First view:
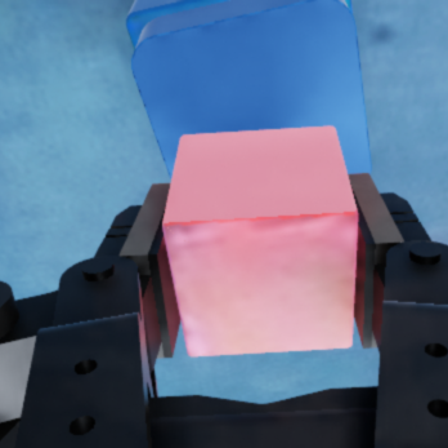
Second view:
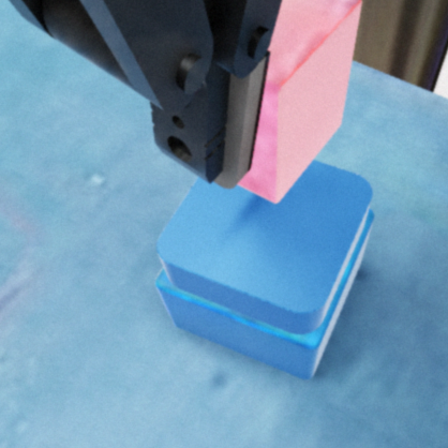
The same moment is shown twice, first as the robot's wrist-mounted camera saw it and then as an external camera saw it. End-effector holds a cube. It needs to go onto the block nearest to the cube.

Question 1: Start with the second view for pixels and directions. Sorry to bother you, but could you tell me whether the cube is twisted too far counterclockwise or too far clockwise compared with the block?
Clockwise
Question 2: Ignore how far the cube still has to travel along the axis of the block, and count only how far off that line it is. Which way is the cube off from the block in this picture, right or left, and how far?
Left, 2 mm
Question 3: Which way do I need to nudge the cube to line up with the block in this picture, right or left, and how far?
Right, 2 mm
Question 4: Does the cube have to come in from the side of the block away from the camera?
Yes
